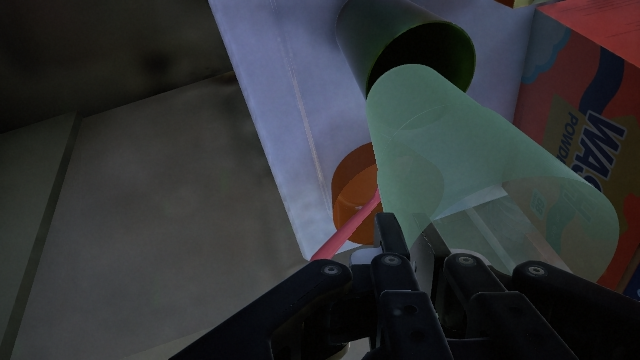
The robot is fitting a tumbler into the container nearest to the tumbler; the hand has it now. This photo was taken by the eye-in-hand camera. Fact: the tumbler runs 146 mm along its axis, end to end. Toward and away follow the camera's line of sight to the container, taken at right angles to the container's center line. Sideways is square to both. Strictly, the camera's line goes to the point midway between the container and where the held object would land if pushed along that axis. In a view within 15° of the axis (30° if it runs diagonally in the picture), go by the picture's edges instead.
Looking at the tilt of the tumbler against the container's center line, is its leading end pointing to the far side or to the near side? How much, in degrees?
12° to the far side

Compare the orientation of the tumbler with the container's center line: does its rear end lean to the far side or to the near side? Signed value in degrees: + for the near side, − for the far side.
12

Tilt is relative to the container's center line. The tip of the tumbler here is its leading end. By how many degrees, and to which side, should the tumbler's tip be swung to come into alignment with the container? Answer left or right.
3 degrees, left

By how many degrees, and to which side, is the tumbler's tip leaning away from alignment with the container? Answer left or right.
3 degrees, right

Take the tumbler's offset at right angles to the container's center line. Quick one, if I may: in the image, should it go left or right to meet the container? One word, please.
right

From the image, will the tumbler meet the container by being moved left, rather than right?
No

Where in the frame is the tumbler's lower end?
(405, 103)

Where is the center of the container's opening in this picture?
(421, 79)

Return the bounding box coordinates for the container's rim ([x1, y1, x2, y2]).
[367, 22, 474, 128]

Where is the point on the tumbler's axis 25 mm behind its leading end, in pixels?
(416, 120)

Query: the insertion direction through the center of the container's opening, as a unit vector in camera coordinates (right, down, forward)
[-0.25, -0.63, 0.74]

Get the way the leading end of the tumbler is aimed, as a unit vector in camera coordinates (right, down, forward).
[-0.08, -0.55, 0.83]

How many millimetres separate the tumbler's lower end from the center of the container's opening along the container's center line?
12.0 mm
